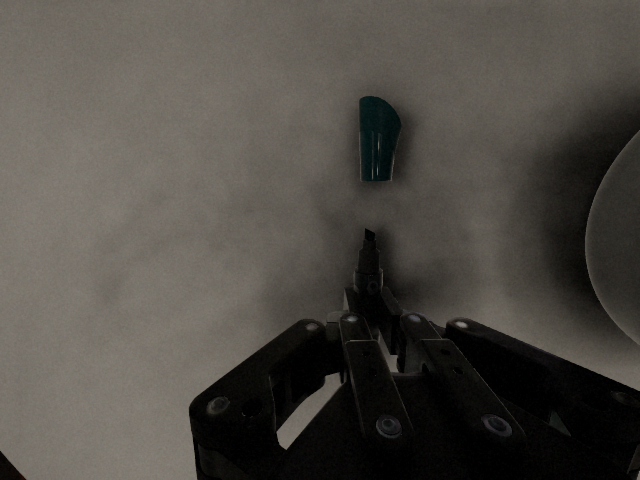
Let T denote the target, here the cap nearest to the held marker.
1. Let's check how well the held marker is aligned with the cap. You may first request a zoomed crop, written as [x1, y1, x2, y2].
[320, 150, 470, 300]
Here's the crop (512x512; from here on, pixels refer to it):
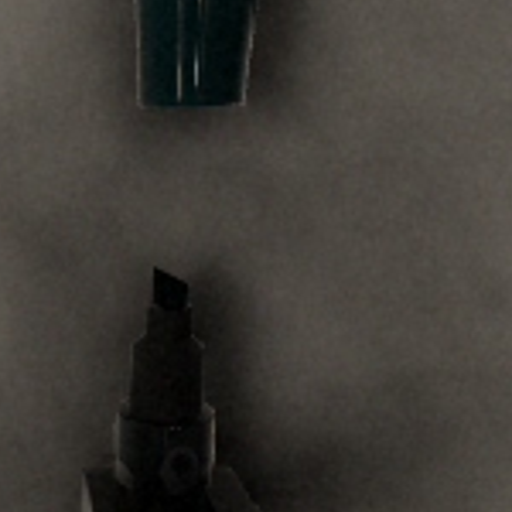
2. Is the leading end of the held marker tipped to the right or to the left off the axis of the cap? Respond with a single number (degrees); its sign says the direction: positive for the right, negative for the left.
0.8
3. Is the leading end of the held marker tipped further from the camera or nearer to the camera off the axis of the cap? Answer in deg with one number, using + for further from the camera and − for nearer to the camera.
0.3
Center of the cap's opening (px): (191, 105)
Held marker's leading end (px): (166, 267)
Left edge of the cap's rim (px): (147, 106)
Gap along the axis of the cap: 26 mm
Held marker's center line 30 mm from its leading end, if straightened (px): (162, 441)
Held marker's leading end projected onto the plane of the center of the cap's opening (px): (169, 106)
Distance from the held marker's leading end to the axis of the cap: 4 mm
